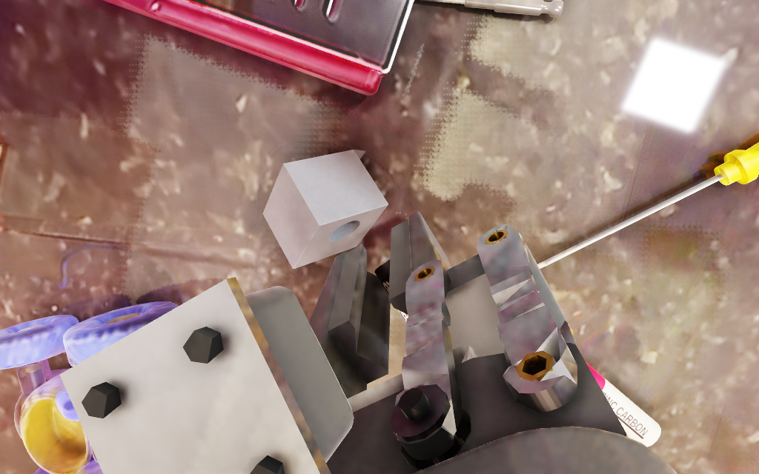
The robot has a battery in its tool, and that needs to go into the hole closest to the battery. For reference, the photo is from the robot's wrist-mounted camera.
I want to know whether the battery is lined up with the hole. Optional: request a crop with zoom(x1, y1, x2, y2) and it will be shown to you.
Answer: zoom(290, 180, 430, 320)
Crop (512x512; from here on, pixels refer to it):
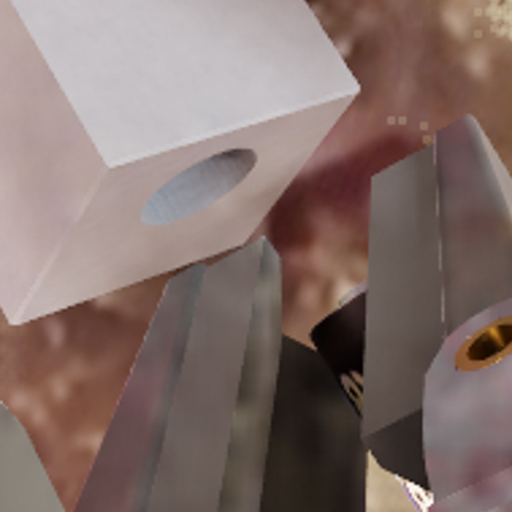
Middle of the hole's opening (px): [199, 187]
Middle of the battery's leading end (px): [356, 288]
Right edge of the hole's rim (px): [256, 152]
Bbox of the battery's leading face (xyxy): [302, 253, 409, 322]
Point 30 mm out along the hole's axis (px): [334, 414]
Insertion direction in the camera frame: [-0.51, -0.82, 0.28]
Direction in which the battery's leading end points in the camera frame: [-0.53, -0.83, 0.15]
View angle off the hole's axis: 71°
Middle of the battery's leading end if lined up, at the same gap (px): [290, 341]
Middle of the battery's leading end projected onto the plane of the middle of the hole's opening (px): [260, 132]
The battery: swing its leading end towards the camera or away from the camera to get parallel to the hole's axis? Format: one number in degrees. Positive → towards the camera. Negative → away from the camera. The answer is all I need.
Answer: -7
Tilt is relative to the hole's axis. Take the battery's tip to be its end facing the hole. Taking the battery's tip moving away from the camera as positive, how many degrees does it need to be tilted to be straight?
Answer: 7°
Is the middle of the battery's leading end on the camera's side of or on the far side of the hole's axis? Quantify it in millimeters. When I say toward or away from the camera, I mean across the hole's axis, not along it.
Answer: 5.2 mm to the camera's side
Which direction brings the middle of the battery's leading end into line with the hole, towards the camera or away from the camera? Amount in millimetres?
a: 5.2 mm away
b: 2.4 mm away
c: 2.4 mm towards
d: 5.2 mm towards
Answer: a
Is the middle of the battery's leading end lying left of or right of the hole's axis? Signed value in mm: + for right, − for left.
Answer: 8.9
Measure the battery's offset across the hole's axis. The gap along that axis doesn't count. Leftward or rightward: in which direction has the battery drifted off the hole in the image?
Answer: Rightward
